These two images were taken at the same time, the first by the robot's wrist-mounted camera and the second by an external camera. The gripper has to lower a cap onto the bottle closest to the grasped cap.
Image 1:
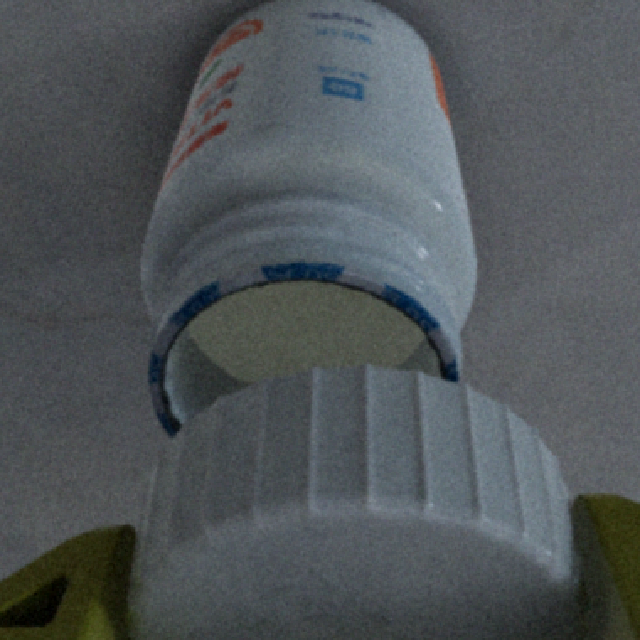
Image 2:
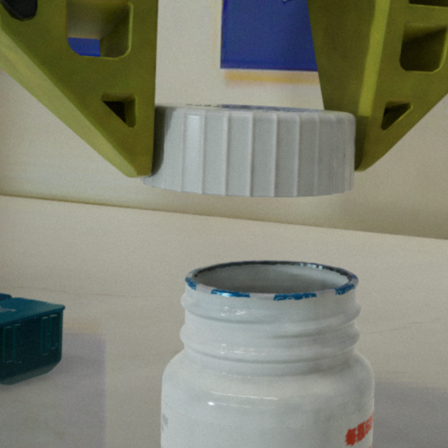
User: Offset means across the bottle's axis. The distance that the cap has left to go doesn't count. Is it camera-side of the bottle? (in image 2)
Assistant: Yes.

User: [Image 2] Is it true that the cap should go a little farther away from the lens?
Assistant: Yes

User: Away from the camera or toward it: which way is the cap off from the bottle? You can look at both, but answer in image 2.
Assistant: toward

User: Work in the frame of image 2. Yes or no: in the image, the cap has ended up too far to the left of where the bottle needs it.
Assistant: Yes

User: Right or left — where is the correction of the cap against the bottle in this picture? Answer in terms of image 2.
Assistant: Right
